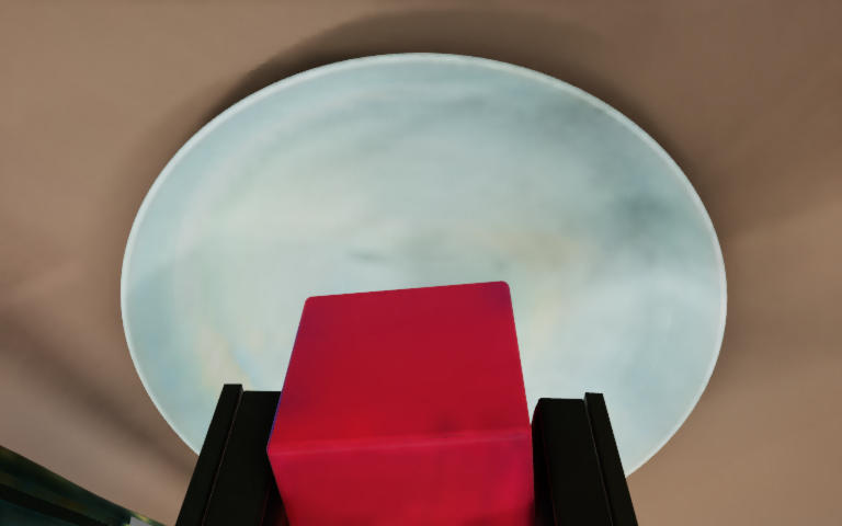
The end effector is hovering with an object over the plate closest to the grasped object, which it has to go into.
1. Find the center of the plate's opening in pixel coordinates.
(421, 349)
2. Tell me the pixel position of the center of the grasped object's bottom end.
(416, 363)
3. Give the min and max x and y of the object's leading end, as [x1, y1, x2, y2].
[304, 277, 516, 437]
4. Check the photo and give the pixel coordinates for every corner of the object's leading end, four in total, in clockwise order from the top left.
(304, 294), (508, 277), (516, 425), (338, 437)
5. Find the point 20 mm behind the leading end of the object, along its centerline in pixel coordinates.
(415, 418)
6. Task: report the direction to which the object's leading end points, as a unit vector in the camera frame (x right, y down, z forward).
[0.02, -0.53, 0.85]
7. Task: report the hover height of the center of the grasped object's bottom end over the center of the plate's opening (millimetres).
30.0
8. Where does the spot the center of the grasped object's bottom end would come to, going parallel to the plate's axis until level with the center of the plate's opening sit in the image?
(419, 296)
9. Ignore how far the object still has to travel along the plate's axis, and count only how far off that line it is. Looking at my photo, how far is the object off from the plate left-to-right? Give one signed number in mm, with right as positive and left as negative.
-1.2 mm
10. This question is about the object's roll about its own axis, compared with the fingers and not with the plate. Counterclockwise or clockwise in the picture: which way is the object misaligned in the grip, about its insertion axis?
counterclockwise
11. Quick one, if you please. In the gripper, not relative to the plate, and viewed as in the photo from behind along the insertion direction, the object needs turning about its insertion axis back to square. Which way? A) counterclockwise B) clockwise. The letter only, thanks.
B
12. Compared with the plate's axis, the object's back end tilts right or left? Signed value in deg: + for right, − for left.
-0.1
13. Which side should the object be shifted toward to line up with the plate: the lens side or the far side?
the far side
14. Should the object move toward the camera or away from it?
away
